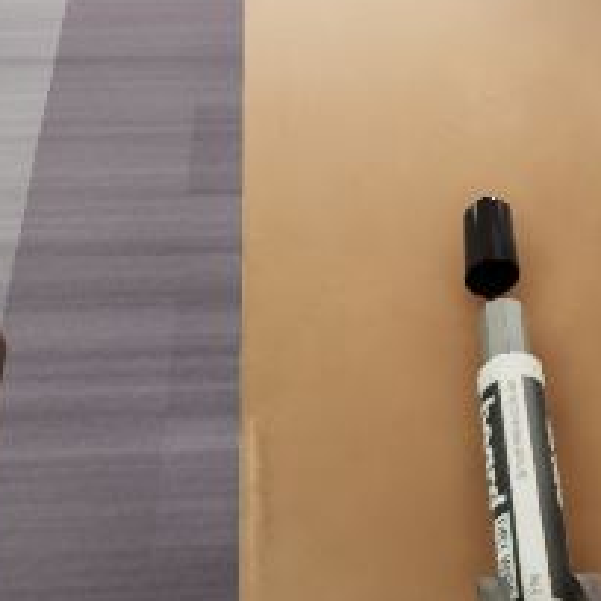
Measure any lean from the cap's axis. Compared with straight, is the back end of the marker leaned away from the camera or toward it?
Toward the camera

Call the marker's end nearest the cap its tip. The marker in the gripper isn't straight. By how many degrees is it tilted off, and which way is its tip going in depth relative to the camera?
7.7°, tip away from the camera

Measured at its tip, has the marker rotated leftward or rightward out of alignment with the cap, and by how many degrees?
Leftward, 1.5°

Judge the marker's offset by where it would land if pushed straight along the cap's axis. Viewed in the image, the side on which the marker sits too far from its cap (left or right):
Right

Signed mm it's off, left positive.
-2.1 mm

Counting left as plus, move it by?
2.1 mm
